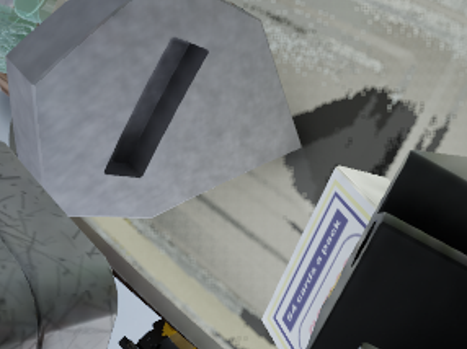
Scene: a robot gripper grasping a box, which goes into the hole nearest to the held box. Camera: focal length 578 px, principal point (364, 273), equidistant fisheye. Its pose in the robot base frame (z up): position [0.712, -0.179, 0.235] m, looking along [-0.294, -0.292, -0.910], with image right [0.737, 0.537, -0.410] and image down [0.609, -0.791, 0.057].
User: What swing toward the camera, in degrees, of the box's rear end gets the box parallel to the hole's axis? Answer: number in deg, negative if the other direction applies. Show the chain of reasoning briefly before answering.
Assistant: If it were straight, the box would be seen about 68° from end-on
It's seen about 46° from end-on
Its rear end leans 68 - 46 = 22° toward the camera, so its leading end points away from the camera
=> -22

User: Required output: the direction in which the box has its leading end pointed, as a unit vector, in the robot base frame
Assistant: [-0.91, 0.02, -0.41]

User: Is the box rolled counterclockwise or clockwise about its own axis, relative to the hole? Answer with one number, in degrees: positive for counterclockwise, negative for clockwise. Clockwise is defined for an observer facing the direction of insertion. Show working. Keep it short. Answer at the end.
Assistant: Across its leading end, its midline runs from (284, 321) to (361, 169)
Matched to the hole, that would run from (274, 319) to (372, 173)
So it's rolled about 9° counterclockwise
=> 9

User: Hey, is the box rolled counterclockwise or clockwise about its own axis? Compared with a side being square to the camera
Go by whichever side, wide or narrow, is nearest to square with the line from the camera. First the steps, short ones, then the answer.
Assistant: Across its leading end, its midline runs from (284, 321) to (361, 169)
Square to the camera, that would run from (247, 306) to (393, 194)
So it's rolled about 35° counterclockwise
=> Counterclockwise

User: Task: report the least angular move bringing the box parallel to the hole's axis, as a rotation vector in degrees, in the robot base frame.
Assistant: [0, 24, 1]

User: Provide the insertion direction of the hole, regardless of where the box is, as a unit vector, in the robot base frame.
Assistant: [-1.00, 0.00, 0.00]

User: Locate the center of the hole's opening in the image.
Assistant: (155, 111)

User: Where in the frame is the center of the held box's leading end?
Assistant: (320, 250)

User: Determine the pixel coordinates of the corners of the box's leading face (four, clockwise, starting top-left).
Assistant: (334, 162), (386, 176), (309, 322), (258, 319)

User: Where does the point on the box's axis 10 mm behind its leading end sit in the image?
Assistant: (335, 270)

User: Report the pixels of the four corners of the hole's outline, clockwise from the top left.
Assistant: (172, 35), (209, 50), (142, 178), (102, 174)

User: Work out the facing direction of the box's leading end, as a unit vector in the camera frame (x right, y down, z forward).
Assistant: [-0.49, -0.60, 0.64]

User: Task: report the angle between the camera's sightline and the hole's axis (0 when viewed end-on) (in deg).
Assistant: 47°

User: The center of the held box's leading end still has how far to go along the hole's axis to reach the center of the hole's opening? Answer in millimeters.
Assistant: 86.2 mm

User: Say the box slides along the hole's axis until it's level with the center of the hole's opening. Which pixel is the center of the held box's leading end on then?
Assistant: (154, 111)
